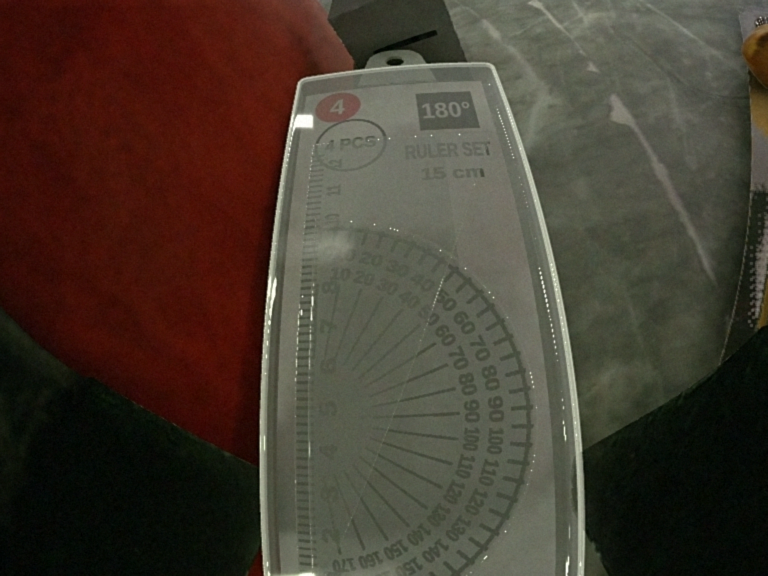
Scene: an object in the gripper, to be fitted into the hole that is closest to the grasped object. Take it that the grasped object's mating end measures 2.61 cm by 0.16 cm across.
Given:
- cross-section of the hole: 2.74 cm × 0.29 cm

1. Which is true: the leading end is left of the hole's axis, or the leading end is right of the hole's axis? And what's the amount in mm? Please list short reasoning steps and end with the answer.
Leading end at [394, 51], hole at [404, 42]
Gap along the axis ≈ 3.5 mm
Pushed straight in, it lands at [394, 47]
Its miss has a component of 10.7 px left
Scale that way ≈ 2.5 px/mm
Offset = 10.7 / 2.5 = 4.3 mm
Final answer: 4.3 mm left

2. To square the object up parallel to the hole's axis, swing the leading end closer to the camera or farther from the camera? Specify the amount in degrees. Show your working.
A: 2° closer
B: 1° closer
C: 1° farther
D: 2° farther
If it were straight, the object would be seen about 30° from end-on
It's seen about 32° from end-on
Its rear end leans 32 - 30 = 2° farther from the camera, so its leading end points closer to the camera
Final answer: D

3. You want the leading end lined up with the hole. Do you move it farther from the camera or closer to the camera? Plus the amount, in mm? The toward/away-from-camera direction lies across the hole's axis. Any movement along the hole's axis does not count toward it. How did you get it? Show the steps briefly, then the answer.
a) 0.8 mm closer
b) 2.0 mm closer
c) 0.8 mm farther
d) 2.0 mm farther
Leading end at [394, 51], hole at [404, 42]
Gap along the axis ≈ 3.5 mm
Pushed straight in, it lands at [394, 47]
Its miss has a component of 4.1 px farther from the camera
Scale that way ≈ 2.04 px/mm
Offset = 4.1 / 2.04 = 2.0 mm
Final answer: b

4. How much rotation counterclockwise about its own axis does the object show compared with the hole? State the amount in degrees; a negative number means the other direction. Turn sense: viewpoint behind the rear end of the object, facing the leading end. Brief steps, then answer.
Across its leading end, its midline runs from [376, 53] to [412, 50]
Matched to the hole, that would run from [378, 57] to [411, 45]
So it's rolled about 18° clockwise
Final answer: -18

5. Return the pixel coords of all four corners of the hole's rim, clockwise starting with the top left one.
[371, 51], [435, 29], [438, 34], [374, 56]

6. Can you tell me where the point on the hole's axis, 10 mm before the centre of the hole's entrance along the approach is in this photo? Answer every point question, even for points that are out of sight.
[405, 54]

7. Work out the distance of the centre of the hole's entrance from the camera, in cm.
16.2 cm

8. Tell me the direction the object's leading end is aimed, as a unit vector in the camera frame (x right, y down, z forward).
[-0.02, -0.93, 0.38]

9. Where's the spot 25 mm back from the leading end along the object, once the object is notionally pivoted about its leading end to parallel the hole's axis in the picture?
[396, 86]

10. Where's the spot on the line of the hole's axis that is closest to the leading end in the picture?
[405, 46]
